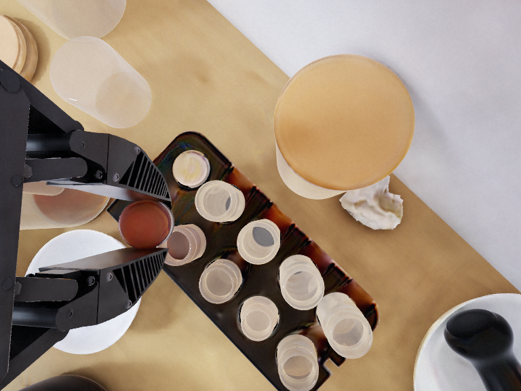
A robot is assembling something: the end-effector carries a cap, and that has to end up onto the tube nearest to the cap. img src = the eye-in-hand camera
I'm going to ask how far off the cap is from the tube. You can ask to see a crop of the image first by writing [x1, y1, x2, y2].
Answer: [100, 180, 230, 310]
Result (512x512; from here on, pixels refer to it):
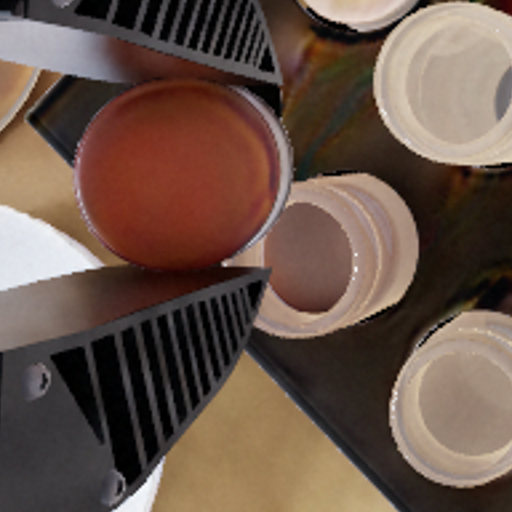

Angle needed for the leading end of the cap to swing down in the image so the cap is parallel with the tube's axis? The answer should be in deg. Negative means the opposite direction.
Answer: 3

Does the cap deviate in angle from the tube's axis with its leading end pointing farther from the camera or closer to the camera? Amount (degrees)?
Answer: farther, 15°

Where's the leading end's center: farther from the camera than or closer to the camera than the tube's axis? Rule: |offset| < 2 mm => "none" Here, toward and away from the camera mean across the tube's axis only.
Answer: farther
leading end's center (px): (195, 170)
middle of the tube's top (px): (291, 262)
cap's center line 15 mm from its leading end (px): (177, 173)
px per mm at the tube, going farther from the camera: 5.6
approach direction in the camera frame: [0.07, 0.07, 1.00]
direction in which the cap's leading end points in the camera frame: [-0.20, 0.06, 0.98]
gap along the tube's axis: 15 mm
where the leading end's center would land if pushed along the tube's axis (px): (233, 168)
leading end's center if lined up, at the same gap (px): (257, 272)
